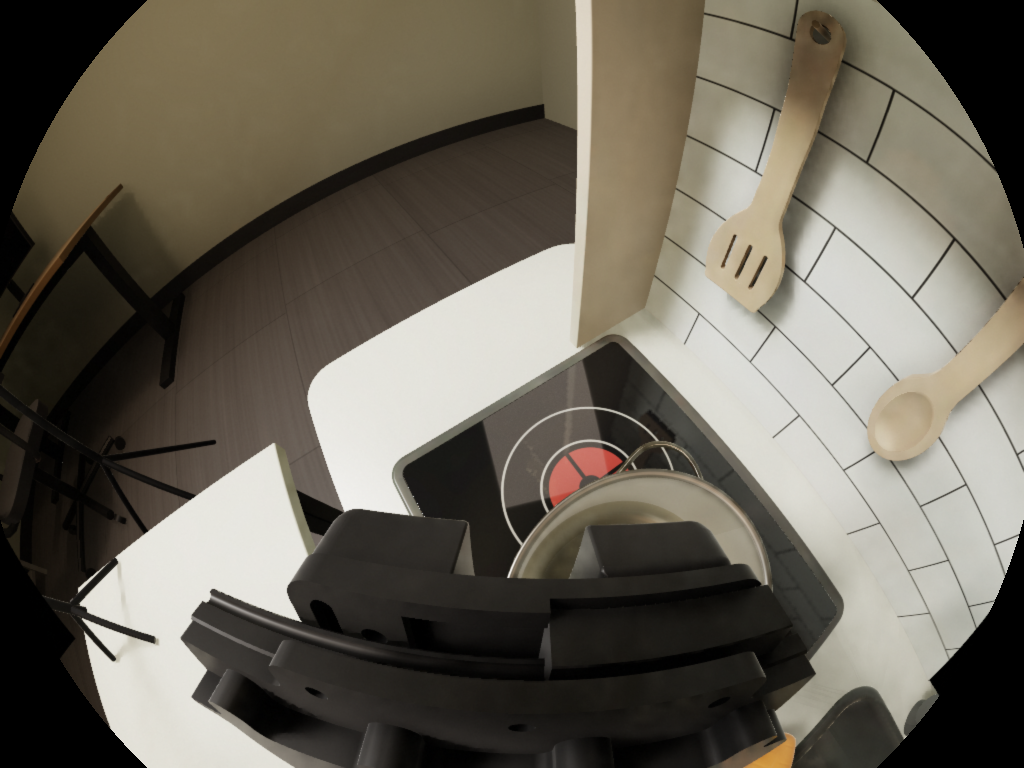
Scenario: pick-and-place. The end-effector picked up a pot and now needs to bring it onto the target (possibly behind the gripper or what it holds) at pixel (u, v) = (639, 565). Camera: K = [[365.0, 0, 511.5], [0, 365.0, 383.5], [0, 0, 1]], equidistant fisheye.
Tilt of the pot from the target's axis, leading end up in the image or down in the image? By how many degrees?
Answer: Up, 3.0 deg
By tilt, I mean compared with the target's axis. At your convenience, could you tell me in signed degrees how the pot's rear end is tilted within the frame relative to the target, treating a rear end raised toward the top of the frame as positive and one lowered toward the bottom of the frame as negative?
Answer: -3.0°
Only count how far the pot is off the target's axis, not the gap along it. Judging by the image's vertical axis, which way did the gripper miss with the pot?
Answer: Down
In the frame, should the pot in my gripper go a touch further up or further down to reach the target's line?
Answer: up
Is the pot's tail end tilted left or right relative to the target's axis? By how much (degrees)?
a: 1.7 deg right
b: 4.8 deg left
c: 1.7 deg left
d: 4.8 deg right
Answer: d
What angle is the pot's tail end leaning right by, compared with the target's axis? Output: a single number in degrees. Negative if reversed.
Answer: 4.8
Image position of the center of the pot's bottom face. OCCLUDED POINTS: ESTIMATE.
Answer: [618, 601]
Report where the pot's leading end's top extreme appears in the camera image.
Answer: [614, 515]
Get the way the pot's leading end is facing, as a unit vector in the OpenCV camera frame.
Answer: [0.00, 0.47, 0.88]
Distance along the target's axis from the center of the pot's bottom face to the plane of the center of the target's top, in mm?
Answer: Hard to tell when looking along the axis: roughly 6 to 29 mm. A side view would settle it.
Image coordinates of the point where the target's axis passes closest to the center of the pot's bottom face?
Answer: [644, 564]
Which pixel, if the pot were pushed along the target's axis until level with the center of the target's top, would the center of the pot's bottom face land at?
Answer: [614, 600]
